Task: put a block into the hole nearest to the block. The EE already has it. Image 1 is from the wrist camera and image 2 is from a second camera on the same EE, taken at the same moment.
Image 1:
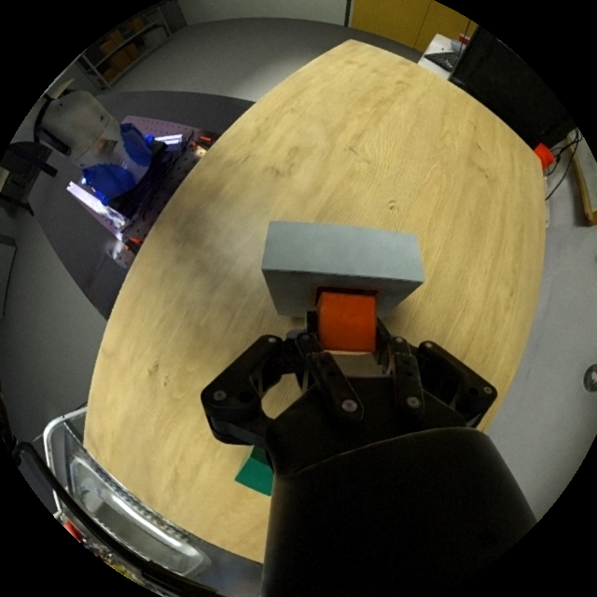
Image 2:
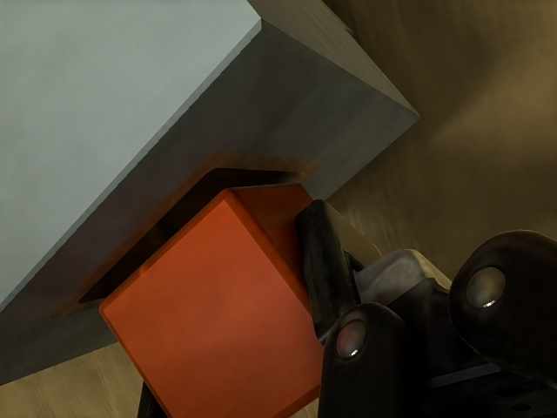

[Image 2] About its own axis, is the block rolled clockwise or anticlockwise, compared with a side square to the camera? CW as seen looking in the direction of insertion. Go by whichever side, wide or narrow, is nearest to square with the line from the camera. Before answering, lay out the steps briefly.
Across its leading end, its midline runs from (150, 286) to (268, 180)
Square to the camera, that would run from (132, 289) to (276, 186)
So it's rolled about 28° anticlockwise
Answer: Anticlockwise
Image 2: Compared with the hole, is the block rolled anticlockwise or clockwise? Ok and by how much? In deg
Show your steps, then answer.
Across its leading end, its midline runs from (150, 286) to (268, 180)
Matched to the hole, that would run from (151, 285) to (266, 180)
So it's rolled about 2° clockwise
Answer: Clockwise, 2 deg
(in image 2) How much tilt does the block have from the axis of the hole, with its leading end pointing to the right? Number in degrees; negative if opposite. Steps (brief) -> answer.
Leading end at (206, 236)
30 mm back along its center line: (286, 348)
If it were straight, that would be at (283, 350)
The difference has a component of 3.3 px to the right
At about 4.79 px/mm, that's 3.3 / 4.79 = 0.7 mm
Its back end leans asin(0.7 / 30) = 1° that way, so its leading end points to the left
Answer: -1
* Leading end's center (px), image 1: (343, 300)
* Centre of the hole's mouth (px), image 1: (343, 299)
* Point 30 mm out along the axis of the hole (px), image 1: (342, 338)
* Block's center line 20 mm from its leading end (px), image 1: (342, 326)
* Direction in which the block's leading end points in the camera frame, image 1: [0.09, -0.96, 0.28]
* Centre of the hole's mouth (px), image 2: (202, 232)
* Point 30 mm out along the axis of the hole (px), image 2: (279, 345)
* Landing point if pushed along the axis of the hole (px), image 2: (202, 232)
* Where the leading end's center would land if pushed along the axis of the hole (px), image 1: (343, 299)
